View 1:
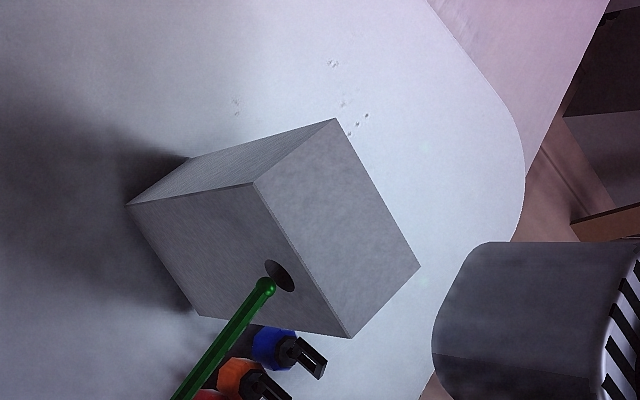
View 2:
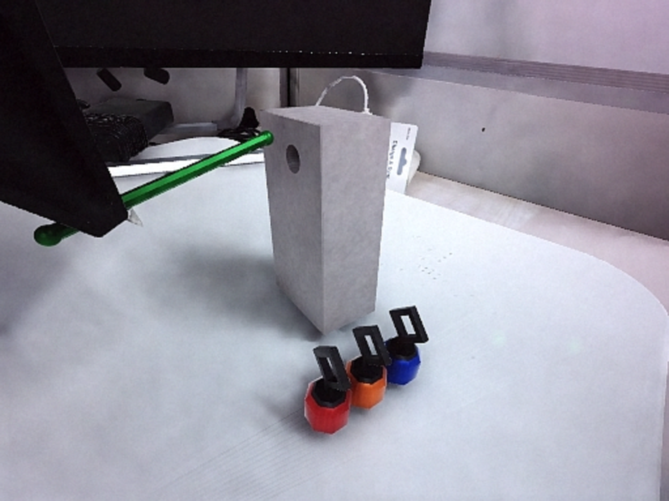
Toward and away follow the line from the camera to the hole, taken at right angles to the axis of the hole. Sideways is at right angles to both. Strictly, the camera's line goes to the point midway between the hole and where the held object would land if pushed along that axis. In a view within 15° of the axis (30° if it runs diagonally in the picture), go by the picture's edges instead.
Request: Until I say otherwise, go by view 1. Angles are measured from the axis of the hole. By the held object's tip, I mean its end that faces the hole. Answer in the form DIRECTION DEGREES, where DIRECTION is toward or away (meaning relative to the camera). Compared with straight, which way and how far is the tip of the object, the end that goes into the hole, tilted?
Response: toward 15.6
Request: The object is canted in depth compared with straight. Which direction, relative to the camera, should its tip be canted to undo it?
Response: Away from the camera
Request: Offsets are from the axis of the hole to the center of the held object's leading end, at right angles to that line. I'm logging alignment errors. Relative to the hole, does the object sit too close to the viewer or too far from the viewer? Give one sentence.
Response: It sits too close to the viewer.
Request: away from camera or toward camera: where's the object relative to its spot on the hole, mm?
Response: toward camera, 10 mm
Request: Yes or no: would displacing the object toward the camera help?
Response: No
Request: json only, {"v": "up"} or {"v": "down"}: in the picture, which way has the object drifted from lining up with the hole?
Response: {"v": "up"}
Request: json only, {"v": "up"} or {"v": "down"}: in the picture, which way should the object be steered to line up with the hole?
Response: {"v": "down"}
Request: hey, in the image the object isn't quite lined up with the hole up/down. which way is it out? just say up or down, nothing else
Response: up
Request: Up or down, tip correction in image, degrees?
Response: Down 11.1°
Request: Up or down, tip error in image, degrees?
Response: Up 11.1°
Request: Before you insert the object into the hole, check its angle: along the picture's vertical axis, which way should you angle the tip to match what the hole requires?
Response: Down
